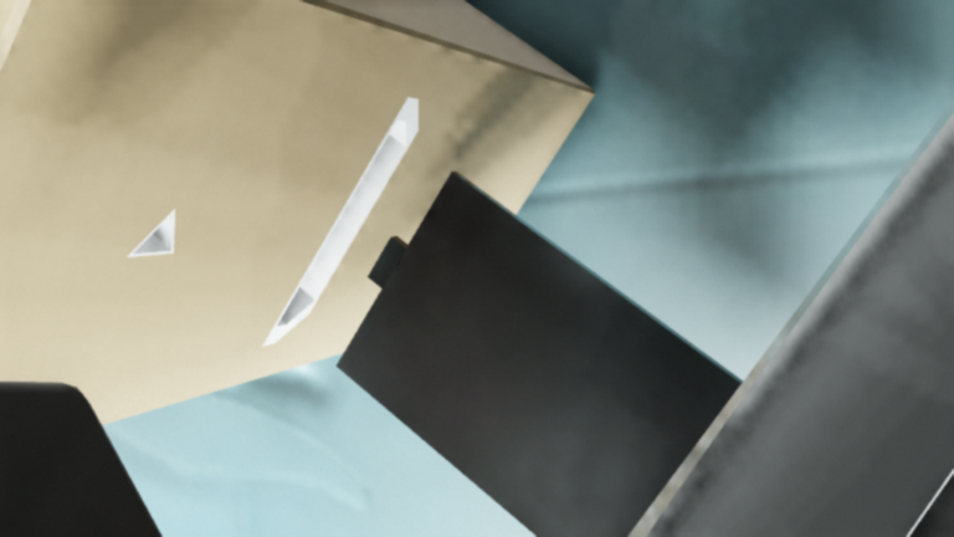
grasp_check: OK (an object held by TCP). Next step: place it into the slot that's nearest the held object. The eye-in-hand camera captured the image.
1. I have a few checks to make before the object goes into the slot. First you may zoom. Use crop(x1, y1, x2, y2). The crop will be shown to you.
crop(230, 17, 750, 537)
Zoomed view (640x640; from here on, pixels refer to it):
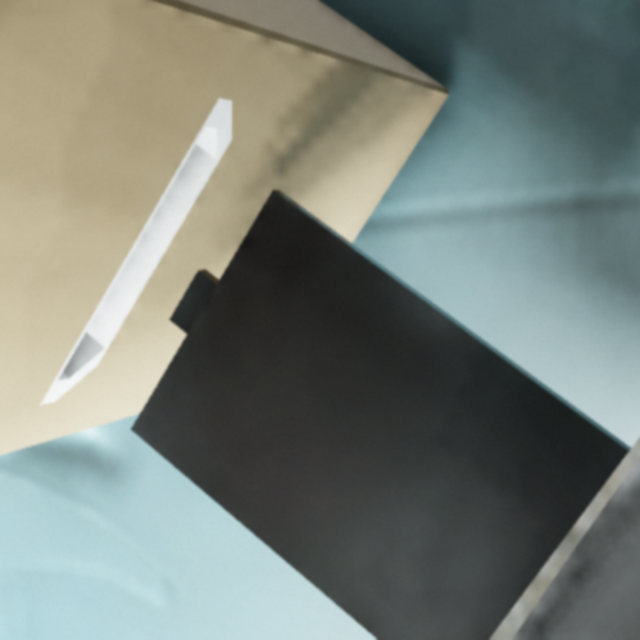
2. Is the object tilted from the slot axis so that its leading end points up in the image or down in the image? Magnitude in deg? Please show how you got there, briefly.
Leading end at (187, 294)
30 mm back along its center line: (426, 483)
If it were straight, that would be at (423, 487)
The difference has a component of 5.5 px up in the image
At about 10.9 px/mm, that's 5.5 / 10.9 = 0.5 mm
Its tail end leans asin(0.5 / 30) = 1° that way, so its leading end points down in the image
=> Down, 1 degree
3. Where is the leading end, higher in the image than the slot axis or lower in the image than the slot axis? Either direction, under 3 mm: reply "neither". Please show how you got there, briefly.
Leading end at (187, 294), slot at (144, 257)
Gap along the axis ≈ 6.1 mm
Pushed straight in, it lands at (143, 258)
Its miss has a component of 1.1 px down in the image
Scale that way ≈ 9.95 px/mm
Offset = 1.1 / 9.95 = 0.1 mm
=> neither
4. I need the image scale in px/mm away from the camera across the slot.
4.1
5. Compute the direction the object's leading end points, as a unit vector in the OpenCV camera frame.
[-0.76, -0.58, 0.28]
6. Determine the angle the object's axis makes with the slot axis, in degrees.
1 degree
